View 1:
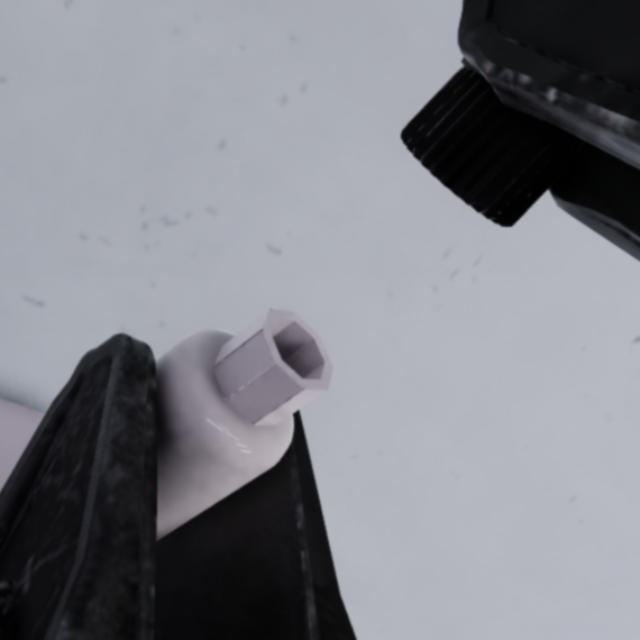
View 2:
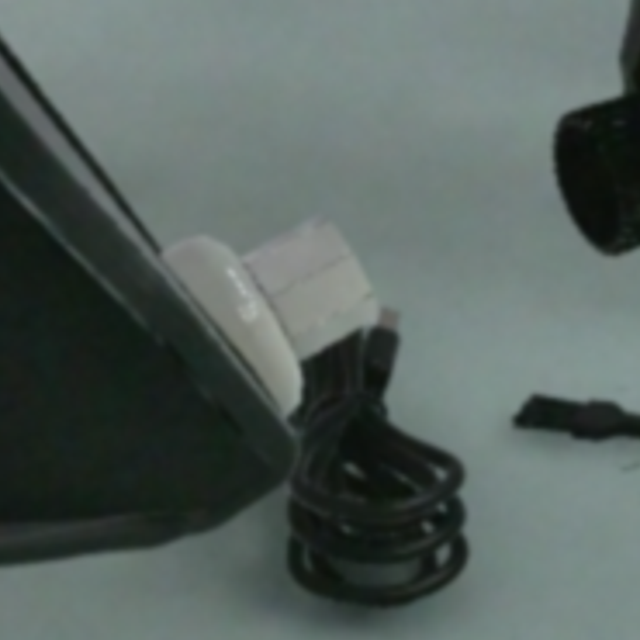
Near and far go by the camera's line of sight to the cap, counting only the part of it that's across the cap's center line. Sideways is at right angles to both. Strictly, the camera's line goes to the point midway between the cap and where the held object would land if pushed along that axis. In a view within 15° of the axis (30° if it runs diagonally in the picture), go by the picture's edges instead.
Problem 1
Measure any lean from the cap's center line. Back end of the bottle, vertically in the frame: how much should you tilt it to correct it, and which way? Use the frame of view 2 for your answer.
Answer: 10°, up
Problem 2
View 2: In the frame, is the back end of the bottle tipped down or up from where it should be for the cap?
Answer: down
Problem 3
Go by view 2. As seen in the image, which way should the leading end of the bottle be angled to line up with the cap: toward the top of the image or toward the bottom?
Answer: bottom
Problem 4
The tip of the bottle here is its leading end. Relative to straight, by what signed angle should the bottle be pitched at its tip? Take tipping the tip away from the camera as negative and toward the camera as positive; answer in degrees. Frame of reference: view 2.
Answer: -8°
